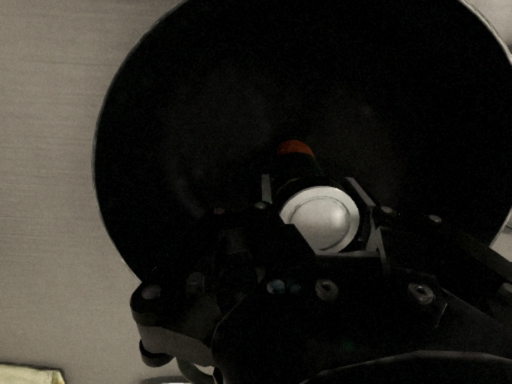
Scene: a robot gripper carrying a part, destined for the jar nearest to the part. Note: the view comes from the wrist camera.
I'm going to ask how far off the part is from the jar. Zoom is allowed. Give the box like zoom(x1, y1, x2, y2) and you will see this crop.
zoom(230, 160, 370, 300)
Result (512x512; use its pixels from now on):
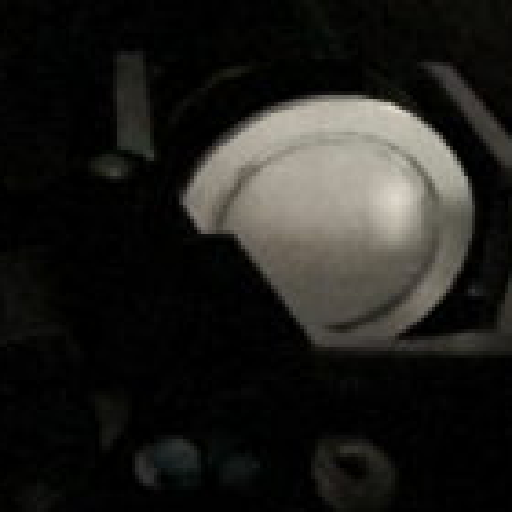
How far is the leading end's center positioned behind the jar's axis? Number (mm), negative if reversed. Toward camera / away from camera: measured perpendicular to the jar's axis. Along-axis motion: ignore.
-9.2
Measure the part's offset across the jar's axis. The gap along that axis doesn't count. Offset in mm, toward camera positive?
9.2 mm
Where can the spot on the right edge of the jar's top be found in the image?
[366, 128]
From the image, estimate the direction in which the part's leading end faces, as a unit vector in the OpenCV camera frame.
[-0.02, -0.40, 0.91]
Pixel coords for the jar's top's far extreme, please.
[286, 239]
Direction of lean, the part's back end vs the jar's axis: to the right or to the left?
Right
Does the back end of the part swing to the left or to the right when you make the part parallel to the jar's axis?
Left
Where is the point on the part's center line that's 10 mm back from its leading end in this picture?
[314, 220]
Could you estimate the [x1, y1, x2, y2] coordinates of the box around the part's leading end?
[164, 57, 435, 301]
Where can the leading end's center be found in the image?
[299, 186]
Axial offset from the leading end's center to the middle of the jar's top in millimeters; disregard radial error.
26.1 mm
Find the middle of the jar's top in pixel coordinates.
[262, 156]
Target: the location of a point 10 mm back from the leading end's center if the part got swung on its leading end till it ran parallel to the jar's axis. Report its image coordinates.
[311, 225]
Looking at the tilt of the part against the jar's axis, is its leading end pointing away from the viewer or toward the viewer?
Away
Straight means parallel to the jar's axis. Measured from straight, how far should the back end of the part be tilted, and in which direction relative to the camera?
3°, away from the camera
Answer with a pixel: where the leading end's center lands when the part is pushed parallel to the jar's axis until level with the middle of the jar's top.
[273, 104]
